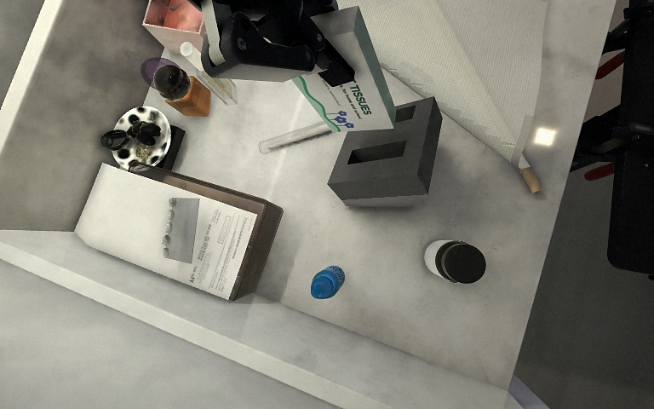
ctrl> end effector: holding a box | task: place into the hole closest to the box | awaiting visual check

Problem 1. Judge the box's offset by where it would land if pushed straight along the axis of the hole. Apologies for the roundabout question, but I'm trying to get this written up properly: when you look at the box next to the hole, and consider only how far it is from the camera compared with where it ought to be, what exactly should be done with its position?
Move it closer to the camera
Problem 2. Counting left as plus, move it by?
6.3 mm
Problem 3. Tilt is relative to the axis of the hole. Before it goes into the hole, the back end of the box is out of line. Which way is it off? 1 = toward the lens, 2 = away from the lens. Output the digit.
1
